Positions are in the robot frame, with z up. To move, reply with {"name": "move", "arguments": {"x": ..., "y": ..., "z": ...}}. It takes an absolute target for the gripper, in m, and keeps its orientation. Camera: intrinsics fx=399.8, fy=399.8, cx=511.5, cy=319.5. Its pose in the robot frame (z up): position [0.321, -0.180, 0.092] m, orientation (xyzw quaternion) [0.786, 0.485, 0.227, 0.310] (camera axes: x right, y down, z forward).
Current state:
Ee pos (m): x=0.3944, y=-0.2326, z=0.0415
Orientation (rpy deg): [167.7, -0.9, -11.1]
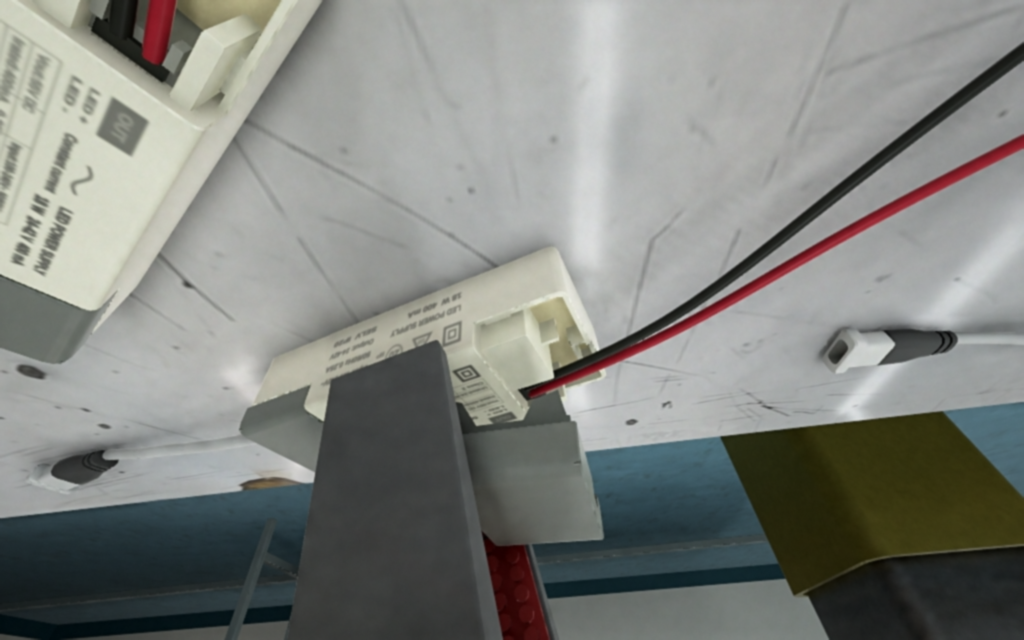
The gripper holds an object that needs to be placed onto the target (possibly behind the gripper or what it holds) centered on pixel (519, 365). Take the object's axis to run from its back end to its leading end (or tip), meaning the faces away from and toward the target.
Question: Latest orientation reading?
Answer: [167.7, -0.9, -11.1]
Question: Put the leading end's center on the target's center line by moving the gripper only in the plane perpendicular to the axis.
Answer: {"name": "move", "arguments": {"x": 0.3940, "y": -0.2322, "z": 0.0415}}
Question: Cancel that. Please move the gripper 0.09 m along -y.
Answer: {"name": "move", "arguments": {"x": 0.3944, "y": -0.3226, "z": 0.0415}}
